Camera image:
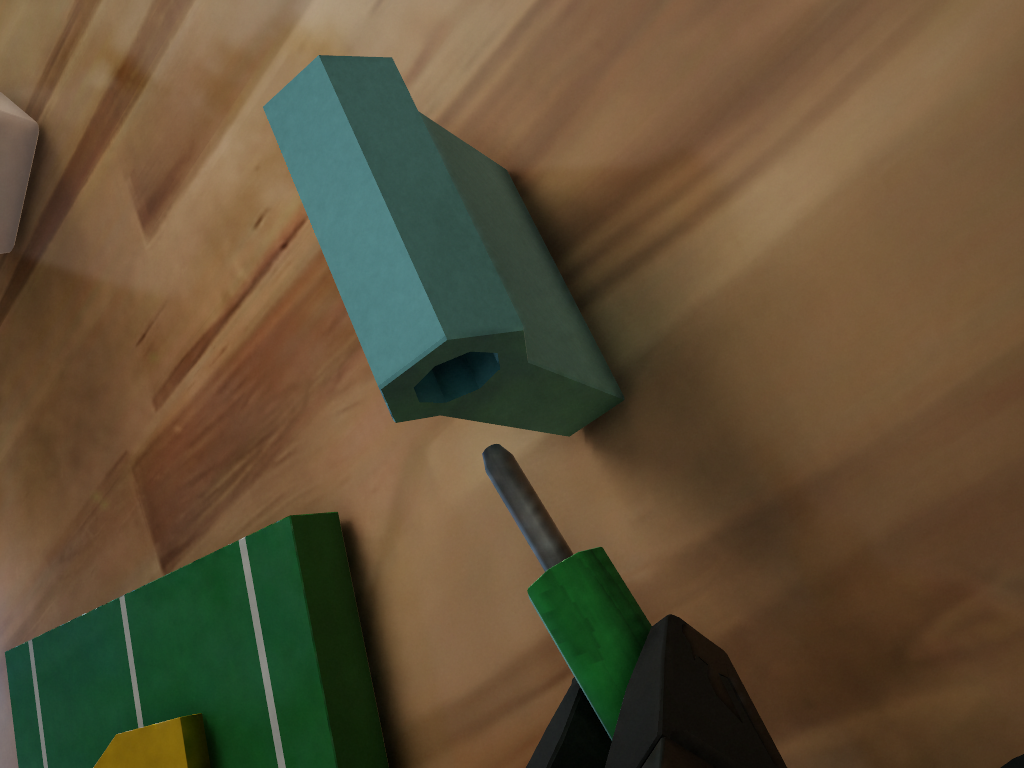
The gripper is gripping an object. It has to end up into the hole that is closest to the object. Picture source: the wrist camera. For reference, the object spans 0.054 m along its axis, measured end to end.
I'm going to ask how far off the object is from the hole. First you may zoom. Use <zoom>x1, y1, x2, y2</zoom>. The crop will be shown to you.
<zoom>260, 178, 850, 768</zoom>
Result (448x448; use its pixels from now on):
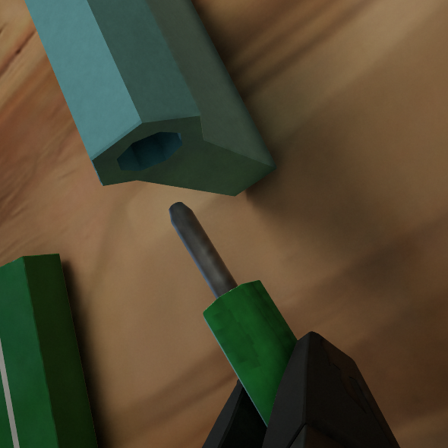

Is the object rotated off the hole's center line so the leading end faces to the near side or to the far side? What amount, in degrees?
0 deg

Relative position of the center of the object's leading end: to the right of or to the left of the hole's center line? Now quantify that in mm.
0 mm

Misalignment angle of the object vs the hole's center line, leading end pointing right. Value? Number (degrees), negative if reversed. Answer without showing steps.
-6

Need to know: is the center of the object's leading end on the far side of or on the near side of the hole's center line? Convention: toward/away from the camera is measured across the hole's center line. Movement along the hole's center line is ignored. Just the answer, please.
far side

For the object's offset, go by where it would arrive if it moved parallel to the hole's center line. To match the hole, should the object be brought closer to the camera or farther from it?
Closer

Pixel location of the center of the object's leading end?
(174, 205)

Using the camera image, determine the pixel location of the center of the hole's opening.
(150, 151)

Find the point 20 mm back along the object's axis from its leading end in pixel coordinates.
(222, 285)

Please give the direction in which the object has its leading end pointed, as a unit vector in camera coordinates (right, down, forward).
[-0.49, -0.78, 0.40]

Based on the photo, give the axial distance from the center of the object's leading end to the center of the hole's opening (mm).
9

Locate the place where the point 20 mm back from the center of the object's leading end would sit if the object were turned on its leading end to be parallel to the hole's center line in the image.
(213, 290)

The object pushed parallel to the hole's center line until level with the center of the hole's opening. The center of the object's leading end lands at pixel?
(158, 169)
